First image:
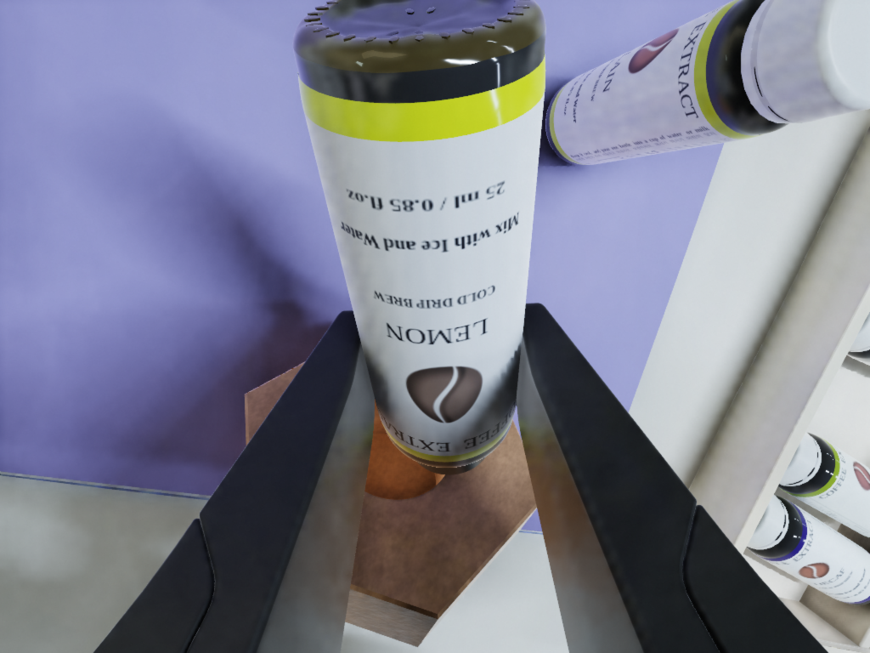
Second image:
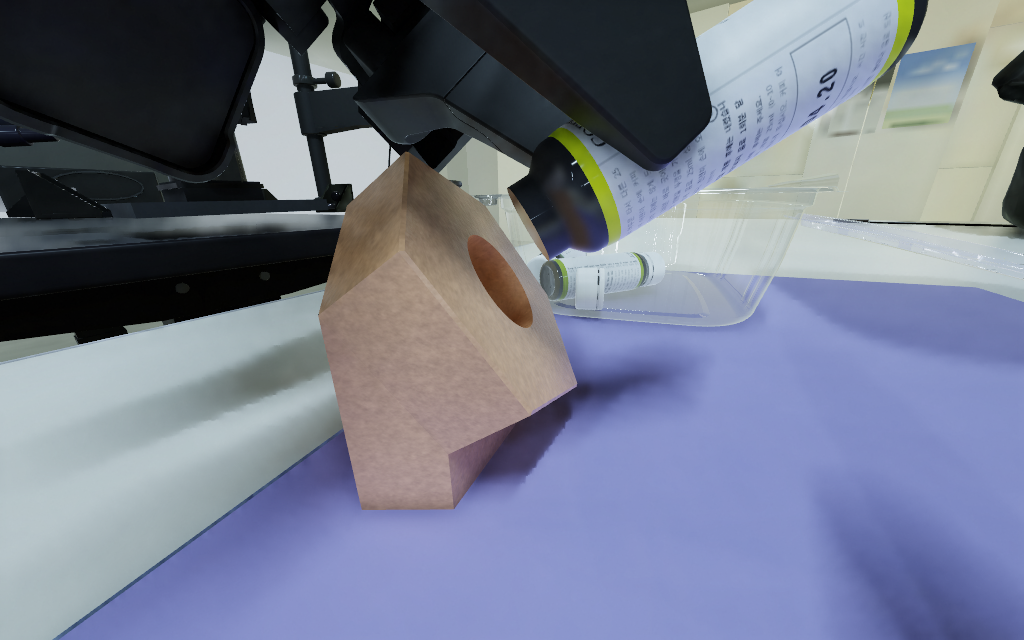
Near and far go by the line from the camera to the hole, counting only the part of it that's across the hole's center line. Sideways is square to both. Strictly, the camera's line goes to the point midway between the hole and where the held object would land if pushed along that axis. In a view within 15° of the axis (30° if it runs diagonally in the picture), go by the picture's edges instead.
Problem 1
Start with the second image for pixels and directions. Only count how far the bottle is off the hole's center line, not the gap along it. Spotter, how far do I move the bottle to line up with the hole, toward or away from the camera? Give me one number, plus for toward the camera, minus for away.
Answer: -8 mm

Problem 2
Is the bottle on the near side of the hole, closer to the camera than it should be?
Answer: Yes

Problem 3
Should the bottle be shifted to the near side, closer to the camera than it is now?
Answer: No

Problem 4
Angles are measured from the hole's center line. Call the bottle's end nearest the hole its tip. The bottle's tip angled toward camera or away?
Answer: toward

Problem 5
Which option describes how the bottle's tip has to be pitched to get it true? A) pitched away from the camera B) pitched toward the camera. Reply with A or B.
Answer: A

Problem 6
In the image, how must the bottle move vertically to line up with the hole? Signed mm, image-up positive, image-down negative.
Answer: -7 mm

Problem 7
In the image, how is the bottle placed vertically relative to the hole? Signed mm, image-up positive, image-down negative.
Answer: +7 mm
